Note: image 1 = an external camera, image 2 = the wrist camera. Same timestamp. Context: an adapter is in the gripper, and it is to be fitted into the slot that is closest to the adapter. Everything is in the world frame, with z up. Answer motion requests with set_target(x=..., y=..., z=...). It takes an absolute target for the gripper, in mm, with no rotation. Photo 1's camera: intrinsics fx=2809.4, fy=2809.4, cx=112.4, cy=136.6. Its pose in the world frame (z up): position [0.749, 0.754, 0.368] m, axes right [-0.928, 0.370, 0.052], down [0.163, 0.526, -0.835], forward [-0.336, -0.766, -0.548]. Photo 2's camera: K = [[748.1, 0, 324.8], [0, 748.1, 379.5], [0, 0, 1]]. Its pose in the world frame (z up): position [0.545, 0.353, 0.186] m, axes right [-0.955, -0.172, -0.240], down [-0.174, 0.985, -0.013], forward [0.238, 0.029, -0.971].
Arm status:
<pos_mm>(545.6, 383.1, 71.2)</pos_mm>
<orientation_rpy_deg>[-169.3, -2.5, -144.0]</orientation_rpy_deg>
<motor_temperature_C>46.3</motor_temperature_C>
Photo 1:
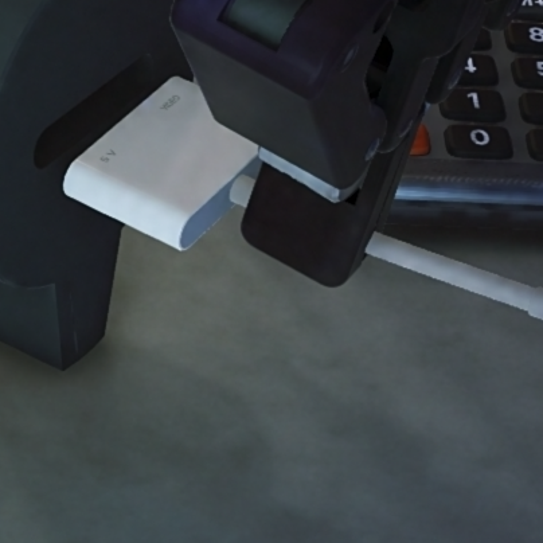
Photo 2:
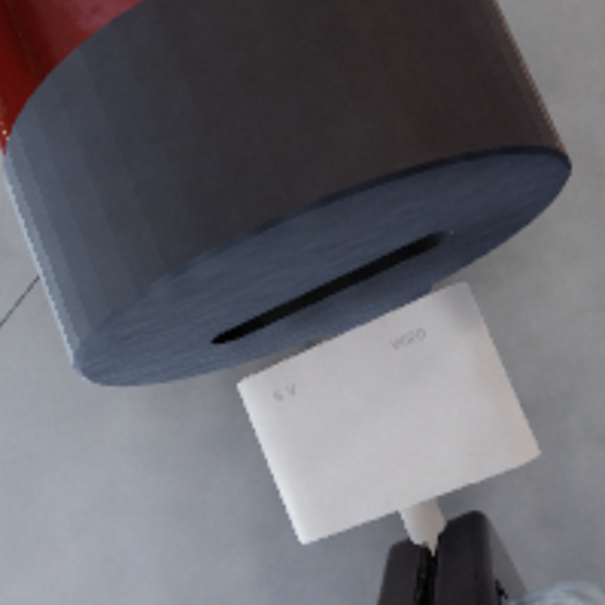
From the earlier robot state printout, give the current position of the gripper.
(545.6, 383.1, 71.2)
